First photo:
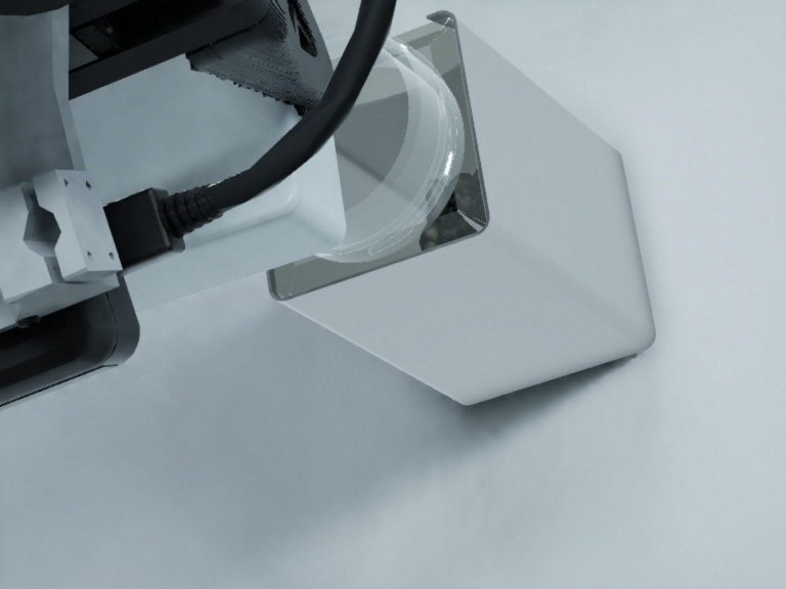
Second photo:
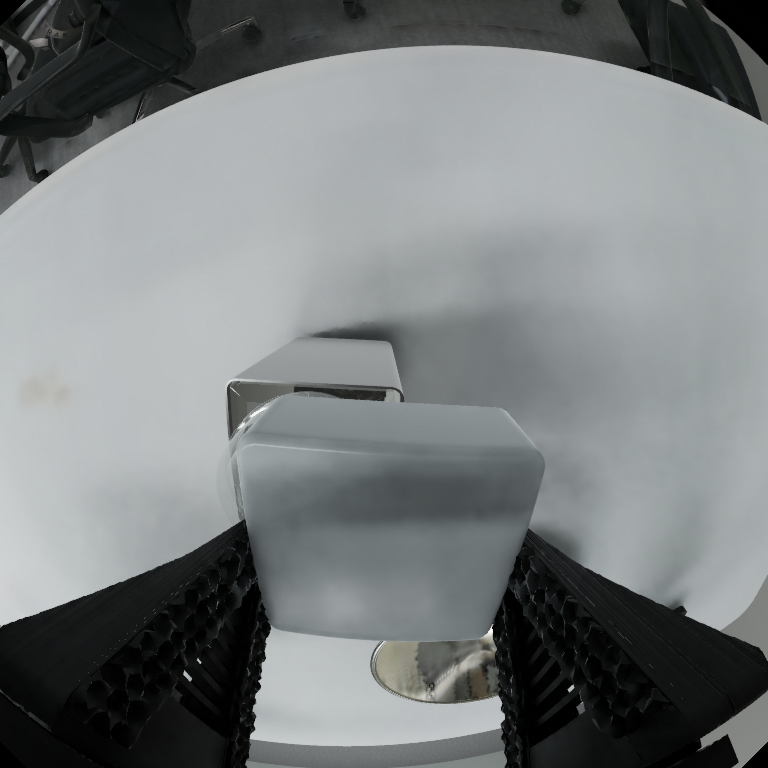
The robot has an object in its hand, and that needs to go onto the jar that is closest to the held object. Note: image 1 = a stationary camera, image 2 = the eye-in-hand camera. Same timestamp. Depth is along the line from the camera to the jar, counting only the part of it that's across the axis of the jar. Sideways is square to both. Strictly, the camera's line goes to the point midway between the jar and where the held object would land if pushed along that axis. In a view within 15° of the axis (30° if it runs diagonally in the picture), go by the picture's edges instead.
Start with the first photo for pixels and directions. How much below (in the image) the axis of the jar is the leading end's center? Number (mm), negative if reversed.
20.2
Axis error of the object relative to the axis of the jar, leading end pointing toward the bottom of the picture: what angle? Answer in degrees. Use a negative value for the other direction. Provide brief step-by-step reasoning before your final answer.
Leading end at (219, 165)
20 mm back along its center line: (175, 135)
If it were straight, that would be at (173, 137)
The difference has a component of 3.1 px toward the top of the picture
At about 4.44 px/mm, that's 3.1 / 4.44 = 0.7 mm
Its back end leans asin(0.7 / 20) = 2° that way, so its leading end points toward the bottom of the picture
So: 2
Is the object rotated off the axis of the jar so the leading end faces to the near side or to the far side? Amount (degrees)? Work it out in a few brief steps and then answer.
If it were straight, the object would be seen about 37° from end-on
It's seen about 37° from end-on
Its back end leans 37 - 37 = 0°
So: 0 degrees
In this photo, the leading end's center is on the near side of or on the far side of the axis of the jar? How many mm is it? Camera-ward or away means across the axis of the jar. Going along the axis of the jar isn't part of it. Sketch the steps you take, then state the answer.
The first photo: leading end at (219, 165), jar at (319, 126)
The second photo: leading end at (385, 505), jar at (299, 500)
Let g be the gap along the axis, d the offset away from the first photo's camera, and s the offset downward in the first photo
s ≈ 20.2 mm
In the first photo it looks 14.0 mm out along the axis: 0.58 g + 0.81 d - 0.02 s = 14.0
In the second photo it looks 22.0 mm across the axis (right is positive): 0.88 d + 0.48 s = 22.0
Solving: g = 5.3 mm, d = 14.0 mm
So: 14.0 mm to the far side
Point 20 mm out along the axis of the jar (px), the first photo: (276, 97)
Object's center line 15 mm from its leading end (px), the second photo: (385, 542)
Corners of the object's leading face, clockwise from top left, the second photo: (270, 393), (513, 407), (472, 580), (286, 571)
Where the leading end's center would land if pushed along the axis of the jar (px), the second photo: (385, 495)
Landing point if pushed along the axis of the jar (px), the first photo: (231, 173)
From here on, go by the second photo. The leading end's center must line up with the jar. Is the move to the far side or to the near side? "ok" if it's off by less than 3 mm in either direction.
Far side
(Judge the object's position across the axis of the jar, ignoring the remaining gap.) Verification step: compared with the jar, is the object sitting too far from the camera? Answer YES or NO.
NO
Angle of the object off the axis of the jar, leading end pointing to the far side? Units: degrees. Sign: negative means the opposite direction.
-1
